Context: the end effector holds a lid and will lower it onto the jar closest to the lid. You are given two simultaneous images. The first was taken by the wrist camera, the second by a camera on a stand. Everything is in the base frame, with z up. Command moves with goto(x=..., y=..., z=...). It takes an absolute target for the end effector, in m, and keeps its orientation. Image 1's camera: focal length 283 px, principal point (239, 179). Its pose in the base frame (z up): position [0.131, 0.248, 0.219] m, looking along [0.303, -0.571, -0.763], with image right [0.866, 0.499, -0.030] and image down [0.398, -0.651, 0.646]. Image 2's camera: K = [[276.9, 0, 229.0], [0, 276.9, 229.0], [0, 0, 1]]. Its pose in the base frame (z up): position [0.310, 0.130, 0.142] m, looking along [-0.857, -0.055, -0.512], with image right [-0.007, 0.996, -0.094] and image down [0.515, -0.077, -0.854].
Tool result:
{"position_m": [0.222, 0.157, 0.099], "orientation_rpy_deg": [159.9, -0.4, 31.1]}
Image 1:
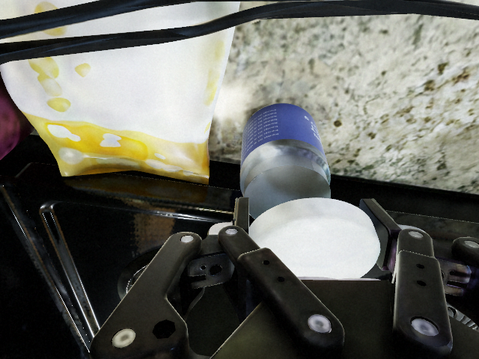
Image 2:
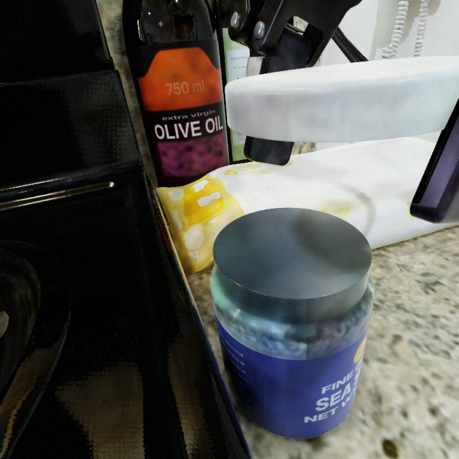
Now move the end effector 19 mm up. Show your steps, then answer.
Now at [0.222, 0.157, 0.099]
Move by [0.000, 0.000, 0.019]
x: 0.222 + 0.000 = 0.222
y: 0.157 + 0.000 = 0.157
z: 0.099 + 0.019 = 0.118
Answer: goto(x=0.222, y=0.157, z=0.118)
